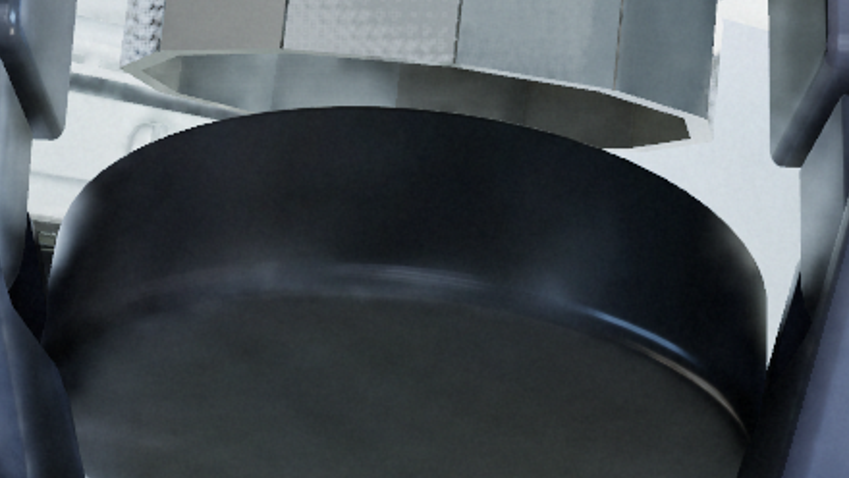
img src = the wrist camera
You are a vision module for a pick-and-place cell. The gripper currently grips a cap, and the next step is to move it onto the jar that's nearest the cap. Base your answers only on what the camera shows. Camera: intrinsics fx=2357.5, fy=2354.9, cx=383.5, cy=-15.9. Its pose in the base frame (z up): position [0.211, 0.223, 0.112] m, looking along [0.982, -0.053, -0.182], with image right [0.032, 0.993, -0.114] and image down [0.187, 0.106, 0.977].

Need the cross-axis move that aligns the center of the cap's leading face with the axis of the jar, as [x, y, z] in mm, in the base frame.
[1.9, -0.8, 0.0]
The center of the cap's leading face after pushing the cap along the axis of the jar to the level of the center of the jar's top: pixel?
(430, 102)
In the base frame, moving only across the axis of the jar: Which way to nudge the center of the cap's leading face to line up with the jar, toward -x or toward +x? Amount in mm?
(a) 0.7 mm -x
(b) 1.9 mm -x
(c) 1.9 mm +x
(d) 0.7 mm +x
c
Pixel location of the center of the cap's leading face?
(409, 289)
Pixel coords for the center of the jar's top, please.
(418, 105)
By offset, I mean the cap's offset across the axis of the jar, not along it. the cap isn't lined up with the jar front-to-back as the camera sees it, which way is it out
forward, toward the camera
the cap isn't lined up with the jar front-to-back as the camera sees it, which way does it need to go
back, away from the camera
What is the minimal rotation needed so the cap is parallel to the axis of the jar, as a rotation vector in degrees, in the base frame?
[1, 24, 0]
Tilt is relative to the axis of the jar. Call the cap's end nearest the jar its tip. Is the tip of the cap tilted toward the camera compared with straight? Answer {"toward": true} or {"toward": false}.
{"toward": false}
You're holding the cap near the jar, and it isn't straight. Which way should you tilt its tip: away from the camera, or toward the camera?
toward
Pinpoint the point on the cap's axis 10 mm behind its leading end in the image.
(395, 436)
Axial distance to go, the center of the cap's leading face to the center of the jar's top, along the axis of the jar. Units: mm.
12.0 mm
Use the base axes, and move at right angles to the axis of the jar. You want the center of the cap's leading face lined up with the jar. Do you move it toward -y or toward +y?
-y
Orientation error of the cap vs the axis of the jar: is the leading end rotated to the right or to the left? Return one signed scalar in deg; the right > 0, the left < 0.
-1
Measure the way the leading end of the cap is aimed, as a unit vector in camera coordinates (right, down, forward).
[0.09, -0.82, 0.56]
